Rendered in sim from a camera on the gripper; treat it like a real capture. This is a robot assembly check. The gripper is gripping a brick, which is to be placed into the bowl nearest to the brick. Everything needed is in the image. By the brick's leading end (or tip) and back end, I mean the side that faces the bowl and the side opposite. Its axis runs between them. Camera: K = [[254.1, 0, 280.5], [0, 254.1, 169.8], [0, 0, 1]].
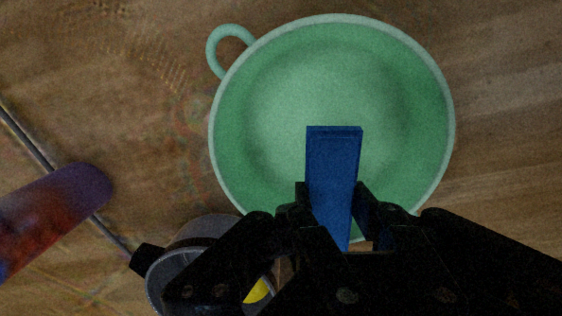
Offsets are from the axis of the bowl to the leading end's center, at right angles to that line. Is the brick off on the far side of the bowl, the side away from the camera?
Yes

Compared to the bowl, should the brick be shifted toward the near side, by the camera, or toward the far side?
Toward the near side, 28.0 mm.

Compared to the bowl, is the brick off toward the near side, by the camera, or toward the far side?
Toward the far side, 28.0 mm.
